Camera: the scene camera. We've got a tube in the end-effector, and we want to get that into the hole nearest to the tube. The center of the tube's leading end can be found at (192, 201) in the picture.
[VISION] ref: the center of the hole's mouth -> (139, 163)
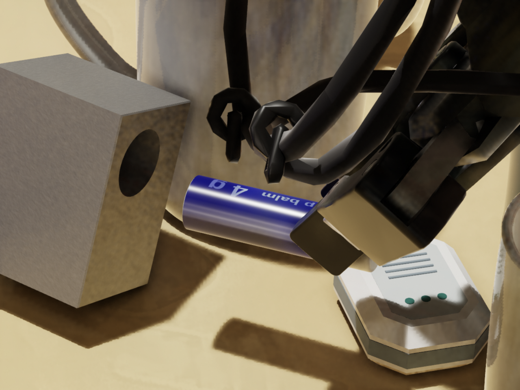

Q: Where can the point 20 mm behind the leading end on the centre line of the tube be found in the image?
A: (246, 214)
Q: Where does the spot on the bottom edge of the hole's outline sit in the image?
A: (125, 196)
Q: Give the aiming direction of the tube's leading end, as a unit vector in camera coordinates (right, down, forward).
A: [-0.93, -0.21, 0.30]
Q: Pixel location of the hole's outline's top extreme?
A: (153, 129)
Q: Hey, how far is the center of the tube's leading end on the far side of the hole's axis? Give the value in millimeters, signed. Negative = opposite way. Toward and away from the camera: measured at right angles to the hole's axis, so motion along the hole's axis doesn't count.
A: -1
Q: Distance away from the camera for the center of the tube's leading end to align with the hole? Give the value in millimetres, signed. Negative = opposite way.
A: 1
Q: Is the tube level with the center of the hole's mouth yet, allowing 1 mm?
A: no
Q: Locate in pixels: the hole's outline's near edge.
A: (123, 156)
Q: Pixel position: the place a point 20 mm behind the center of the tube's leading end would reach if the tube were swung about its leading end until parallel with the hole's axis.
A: (241, 222)
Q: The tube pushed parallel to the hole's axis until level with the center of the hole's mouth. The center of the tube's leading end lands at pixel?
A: (132, 177)
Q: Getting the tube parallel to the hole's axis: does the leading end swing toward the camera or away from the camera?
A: away
